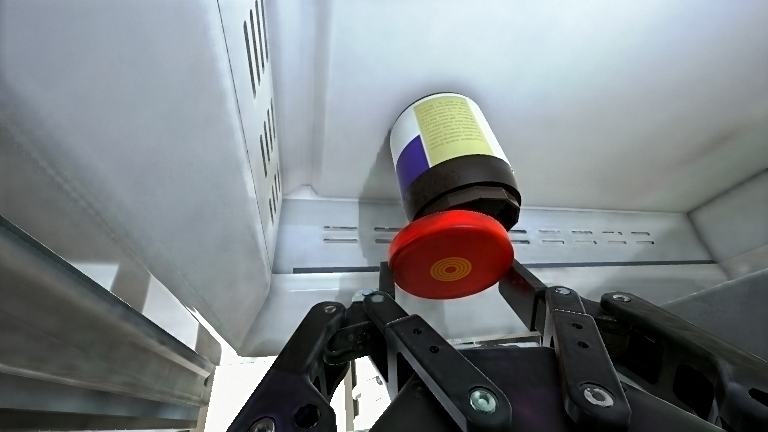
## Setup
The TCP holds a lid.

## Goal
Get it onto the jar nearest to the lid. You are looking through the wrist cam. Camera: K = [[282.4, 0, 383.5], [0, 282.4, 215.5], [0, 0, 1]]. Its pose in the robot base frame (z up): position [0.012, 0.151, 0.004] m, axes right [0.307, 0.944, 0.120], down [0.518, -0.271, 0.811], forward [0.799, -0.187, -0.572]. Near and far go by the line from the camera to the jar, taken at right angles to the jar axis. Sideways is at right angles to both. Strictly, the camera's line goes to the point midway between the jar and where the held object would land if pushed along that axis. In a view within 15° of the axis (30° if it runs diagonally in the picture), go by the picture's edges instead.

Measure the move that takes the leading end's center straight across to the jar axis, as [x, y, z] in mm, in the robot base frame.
[4.9, 15.5, 0.0]
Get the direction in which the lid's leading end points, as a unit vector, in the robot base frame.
[0.21, 0.04, -0.98]
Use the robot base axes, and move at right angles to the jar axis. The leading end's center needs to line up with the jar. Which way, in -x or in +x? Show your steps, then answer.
Move right ≈ 15.3 mm, along [-0.04, 1.00, 0.00]
Move away from the camera ≈ 5.5 mm, along [1.00, 0.04, 0.00]
x: 15.3 × -0.04 + 5.5 × 1.0 = 4.9 mm
So: +x
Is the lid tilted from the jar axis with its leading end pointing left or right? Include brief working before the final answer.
Leading end at (446, 252)
10 mm back along its center line: (450, 268)
If it were straight, that would be at (451, 269)
The difference has a component of 0.6 px left
At about 1.96 px/mm, that's 0.6 / 1.96 = 0.3 mm
Its rear end leans asin(0.3 / 10) = 2° that way, so its leading end points right
So: right
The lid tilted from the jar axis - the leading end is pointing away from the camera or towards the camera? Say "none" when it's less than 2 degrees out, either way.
away
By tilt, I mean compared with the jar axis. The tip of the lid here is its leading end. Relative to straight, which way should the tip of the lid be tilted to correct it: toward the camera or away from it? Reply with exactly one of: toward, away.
toward
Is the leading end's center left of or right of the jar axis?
left
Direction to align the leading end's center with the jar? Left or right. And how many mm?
15.3 mm right
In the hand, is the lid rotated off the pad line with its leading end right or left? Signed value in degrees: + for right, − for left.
0
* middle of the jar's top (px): (469, 229)
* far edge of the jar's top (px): (473, 249)
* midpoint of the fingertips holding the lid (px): (443, 272)
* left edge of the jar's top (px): (420, 242)
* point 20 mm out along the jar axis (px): (479, 260)
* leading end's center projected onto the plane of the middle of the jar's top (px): (441, 232)
